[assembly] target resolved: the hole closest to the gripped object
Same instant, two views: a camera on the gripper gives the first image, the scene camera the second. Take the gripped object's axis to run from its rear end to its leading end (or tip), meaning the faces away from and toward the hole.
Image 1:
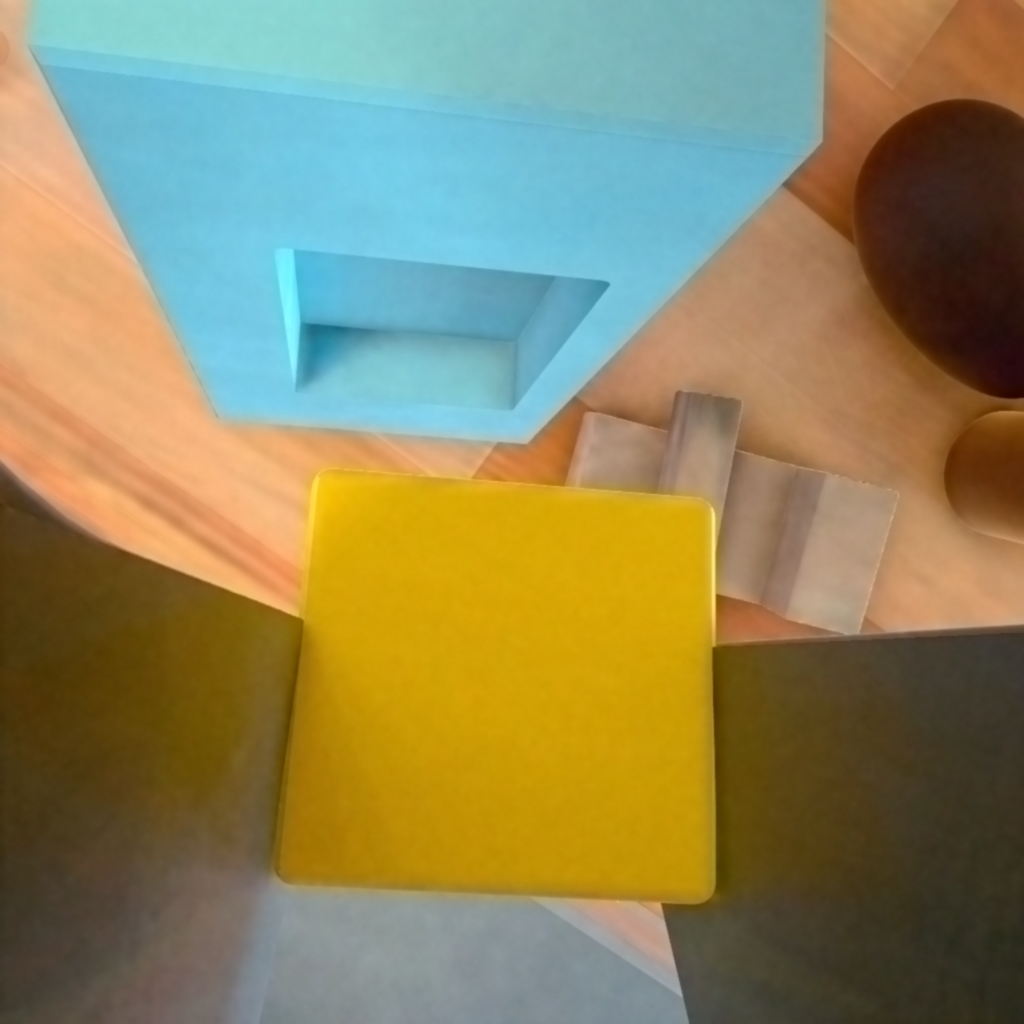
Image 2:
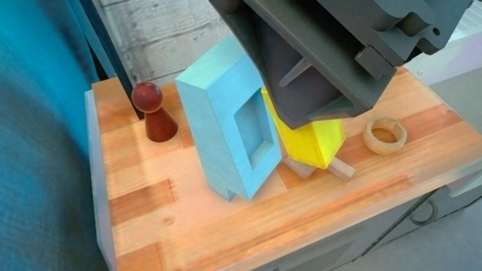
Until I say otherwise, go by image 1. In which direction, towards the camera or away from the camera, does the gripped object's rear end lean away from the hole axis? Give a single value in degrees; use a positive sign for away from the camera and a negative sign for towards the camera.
-10
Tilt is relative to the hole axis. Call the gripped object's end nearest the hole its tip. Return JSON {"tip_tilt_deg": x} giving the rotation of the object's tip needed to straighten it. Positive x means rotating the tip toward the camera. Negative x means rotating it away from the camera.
{"tip_tilt_deg": 10}
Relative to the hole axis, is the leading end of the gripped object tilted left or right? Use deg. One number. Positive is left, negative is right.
0
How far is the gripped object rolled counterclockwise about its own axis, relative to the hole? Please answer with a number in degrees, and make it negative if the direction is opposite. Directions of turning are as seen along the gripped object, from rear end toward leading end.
3
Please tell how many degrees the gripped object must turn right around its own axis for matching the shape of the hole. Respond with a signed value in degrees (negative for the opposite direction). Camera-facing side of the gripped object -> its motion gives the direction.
3
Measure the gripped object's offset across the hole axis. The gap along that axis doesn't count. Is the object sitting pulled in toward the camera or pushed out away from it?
Pulled in toward the camera, 24.8 mm.
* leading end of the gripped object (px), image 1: (481, 575)
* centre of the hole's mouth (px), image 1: (421, 348)
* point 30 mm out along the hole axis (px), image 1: (405, 602)
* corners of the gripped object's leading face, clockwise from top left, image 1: (313, 462), (719, 495), (578, 640), (338, 623)
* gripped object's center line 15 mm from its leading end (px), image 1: (472, 735)
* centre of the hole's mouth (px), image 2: (256, 131)
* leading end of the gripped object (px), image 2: (288, 112)
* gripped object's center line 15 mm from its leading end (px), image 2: (308, 116)
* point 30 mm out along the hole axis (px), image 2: (290, 145)
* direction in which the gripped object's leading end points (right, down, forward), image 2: [-0.70, -0.22, 0.68]
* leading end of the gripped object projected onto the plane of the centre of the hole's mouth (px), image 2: (253, 101)
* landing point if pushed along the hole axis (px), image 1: (497, 289)
